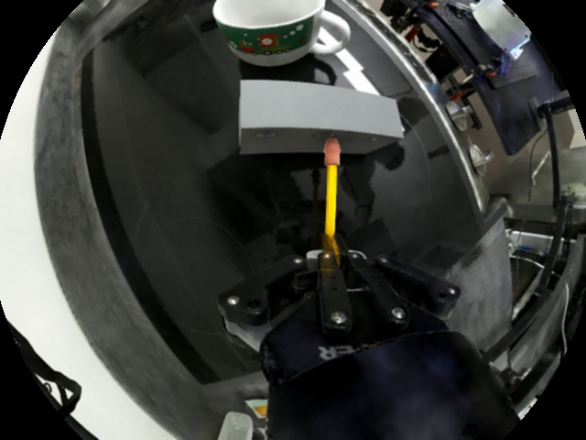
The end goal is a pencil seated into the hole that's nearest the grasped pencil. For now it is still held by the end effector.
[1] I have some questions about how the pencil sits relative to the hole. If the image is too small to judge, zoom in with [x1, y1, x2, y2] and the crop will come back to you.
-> [280, 100, 380, 200]
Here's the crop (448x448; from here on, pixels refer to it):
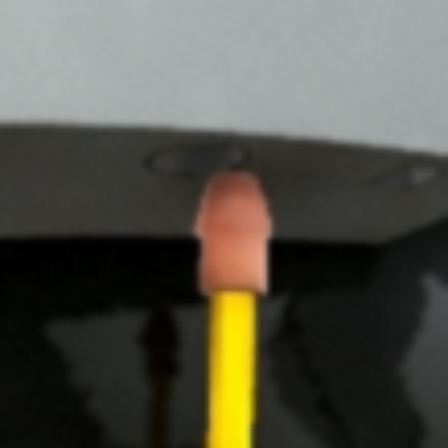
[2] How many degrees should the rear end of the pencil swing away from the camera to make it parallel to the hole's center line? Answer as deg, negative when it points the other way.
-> -2.5
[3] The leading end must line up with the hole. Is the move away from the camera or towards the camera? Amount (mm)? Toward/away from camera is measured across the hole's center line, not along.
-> Unclear from this view: probably between 9.0 mm towards and 1.0 mm away. I'd look again from closer, or from another side.
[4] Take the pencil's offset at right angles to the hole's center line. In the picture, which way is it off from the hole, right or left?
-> right
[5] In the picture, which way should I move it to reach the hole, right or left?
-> left
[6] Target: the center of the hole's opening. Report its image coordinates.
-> (197, 159)
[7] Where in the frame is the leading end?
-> (233, 174)
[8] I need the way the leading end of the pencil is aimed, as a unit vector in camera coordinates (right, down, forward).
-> [0.02, -0.99, -0.12]
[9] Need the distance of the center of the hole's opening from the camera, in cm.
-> 17.3 cm
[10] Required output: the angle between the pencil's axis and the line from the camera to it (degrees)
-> 74.6°
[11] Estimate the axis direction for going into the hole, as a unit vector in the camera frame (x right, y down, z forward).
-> [-0.08, -0.99, -0.06]
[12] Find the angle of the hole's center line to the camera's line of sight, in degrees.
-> 71.1°
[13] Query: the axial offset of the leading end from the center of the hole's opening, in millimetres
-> 2.5 mm
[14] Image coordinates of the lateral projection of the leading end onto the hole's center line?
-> (198, 172)
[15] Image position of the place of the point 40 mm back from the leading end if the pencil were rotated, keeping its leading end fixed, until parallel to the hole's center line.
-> (257, 391)
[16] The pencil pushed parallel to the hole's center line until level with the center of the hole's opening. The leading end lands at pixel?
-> (232, 161)
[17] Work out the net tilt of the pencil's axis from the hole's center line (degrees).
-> 7.2°
